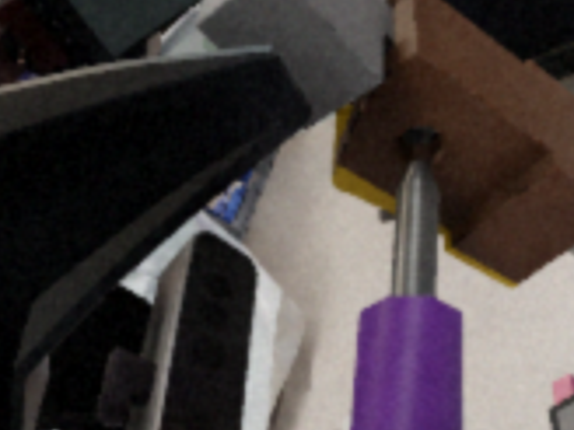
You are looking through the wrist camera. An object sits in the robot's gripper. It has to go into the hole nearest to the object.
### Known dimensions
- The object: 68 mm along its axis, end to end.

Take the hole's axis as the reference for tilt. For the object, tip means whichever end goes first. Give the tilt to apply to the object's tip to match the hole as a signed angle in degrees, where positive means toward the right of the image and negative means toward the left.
-5°
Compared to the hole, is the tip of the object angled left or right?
Right.
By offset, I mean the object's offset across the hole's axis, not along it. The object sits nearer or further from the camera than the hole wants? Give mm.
Further, 3 mm.
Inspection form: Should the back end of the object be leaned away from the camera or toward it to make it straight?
The back end should be leaned 7° toward the camera.
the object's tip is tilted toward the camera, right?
yes
